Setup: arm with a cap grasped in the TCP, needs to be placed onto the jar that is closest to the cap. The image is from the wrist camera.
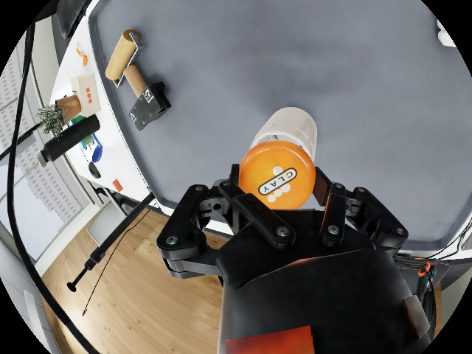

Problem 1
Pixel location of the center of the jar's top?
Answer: (279, 161)
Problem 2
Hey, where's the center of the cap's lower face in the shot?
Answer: (276, 177)
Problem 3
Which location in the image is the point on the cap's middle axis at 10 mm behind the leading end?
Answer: (277, 181)
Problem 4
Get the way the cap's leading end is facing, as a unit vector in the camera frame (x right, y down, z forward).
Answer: [0.04, -0.36, 0.93]
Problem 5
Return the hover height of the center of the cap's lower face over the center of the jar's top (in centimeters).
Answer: 1.89
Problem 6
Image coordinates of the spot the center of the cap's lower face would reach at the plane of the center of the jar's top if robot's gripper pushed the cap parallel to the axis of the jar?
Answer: (280, 166)
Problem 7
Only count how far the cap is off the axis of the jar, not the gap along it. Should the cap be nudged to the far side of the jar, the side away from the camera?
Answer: No
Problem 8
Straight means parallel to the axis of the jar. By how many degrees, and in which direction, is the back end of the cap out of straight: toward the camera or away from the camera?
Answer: 24°, toward the camera
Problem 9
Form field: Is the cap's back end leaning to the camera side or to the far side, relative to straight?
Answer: The back end leans 24° to the camera side.
